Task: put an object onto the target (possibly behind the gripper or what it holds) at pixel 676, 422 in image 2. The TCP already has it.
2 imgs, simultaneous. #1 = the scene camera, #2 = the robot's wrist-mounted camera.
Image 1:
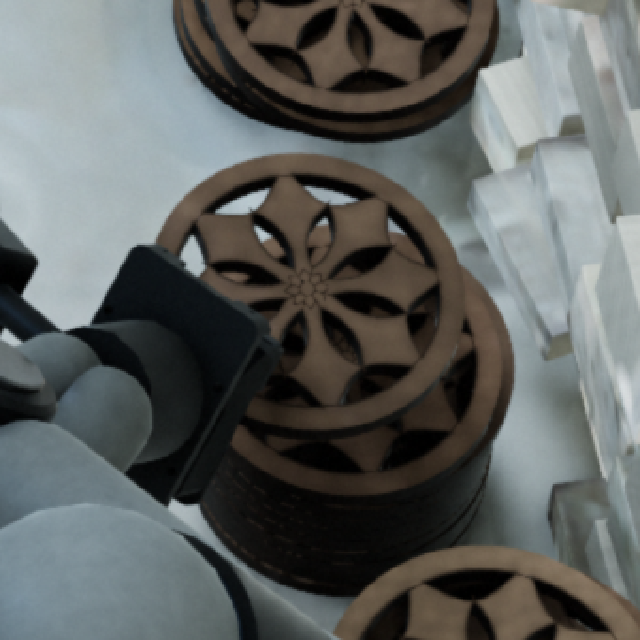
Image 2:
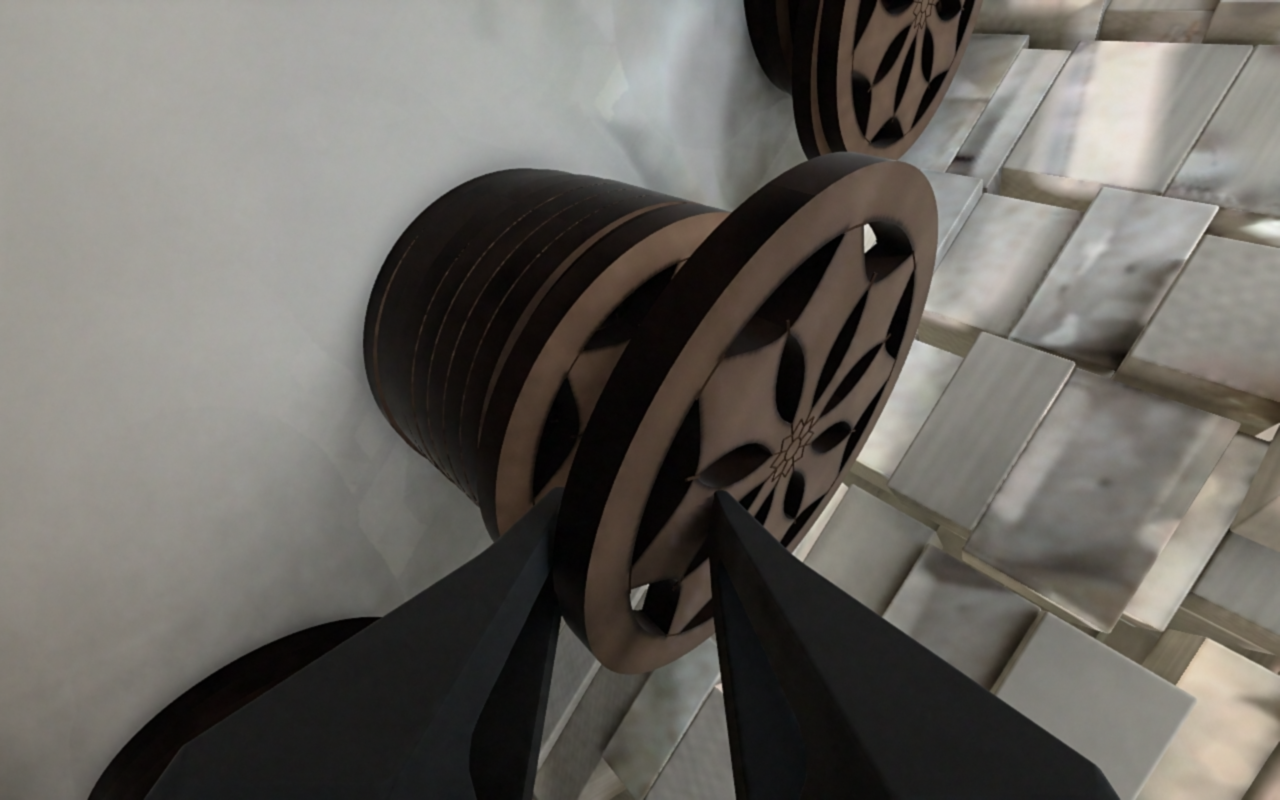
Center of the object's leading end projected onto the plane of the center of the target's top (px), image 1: (297, 341)
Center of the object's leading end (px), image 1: (304, 300)
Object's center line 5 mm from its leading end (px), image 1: (306, 294)
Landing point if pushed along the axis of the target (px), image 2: (665, 375)
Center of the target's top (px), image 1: (346, 357)
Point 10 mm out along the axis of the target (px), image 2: (698, 436)
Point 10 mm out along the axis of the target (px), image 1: (348, 345)
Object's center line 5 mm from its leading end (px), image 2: (777, 439)
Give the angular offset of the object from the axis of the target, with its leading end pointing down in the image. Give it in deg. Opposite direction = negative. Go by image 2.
-1
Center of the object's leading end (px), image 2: (761, 430)
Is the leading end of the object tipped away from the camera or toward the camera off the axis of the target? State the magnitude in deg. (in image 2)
Toward, 1°
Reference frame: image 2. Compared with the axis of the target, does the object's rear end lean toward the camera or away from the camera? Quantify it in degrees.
Away, 1°
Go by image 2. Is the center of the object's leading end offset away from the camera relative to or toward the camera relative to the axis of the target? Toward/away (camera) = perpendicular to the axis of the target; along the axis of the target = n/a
Toward
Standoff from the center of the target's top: 35.7 mm
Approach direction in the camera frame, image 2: [-0.69, -0.43, 0.58]
